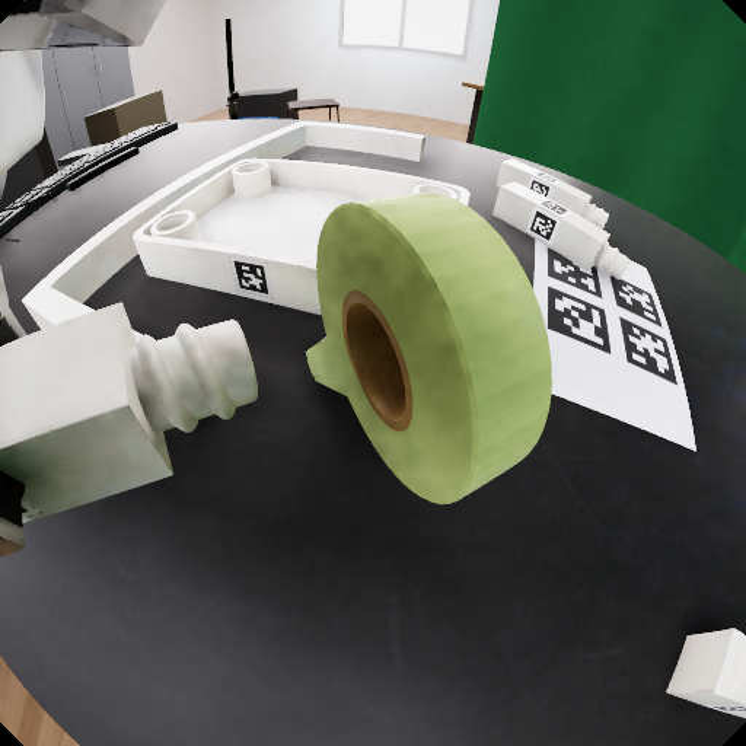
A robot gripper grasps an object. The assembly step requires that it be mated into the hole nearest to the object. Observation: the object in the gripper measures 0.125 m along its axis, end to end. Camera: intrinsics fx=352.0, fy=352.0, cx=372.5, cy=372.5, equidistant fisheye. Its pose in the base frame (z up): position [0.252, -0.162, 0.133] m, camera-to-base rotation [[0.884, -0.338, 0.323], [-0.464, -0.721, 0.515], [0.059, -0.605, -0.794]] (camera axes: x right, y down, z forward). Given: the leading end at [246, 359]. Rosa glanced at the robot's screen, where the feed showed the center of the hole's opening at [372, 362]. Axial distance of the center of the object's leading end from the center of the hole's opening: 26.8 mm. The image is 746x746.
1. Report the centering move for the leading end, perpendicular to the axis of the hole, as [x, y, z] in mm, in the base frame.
[0.0, -13.8, 0.2]

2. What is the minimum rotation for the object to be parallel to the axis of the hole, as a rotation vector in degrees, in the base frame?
[0, -8, -3]

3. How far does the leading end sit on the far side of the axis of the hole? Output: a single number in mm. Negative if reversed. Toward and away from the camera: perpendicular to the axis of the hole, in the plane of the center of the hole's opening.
8.8

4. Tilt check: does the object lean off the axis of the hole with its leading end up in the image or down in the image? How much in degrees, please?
Down, 3°

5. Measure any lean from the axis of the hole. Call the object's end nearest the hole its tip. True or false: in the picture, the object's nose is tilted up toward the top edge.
False

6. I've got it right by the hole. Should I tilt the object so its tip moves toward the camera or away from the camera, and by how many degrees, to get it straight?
Tip toward the camera, 8°

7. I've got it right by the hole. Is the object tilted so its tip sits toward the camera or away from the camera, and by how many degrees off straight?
Tip away from the camera, 8°

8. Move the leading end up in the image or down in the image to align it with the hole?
Down

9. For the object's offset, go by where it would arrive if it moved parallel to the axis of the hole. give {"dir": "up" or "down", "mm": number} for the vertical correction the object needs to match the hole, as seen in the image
{"dir": "down", "mm": 10.7}

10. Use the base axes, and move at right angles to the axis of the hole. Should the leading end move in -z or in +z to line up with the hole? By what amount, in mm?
+z, 0.2 mm

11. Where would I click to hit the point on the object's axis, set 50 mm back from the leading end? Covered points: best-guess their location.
[57, 420]

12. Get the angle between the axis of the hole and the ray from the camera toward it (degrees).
71°

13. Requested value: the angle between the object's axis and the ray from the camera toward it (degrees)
82°

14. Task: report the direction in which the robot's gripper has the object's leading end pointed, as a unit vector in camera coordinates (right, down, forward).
[0.85, -0.28, 0.45]

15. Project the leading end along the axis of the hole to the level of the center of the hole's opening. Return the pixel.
[347, 324]
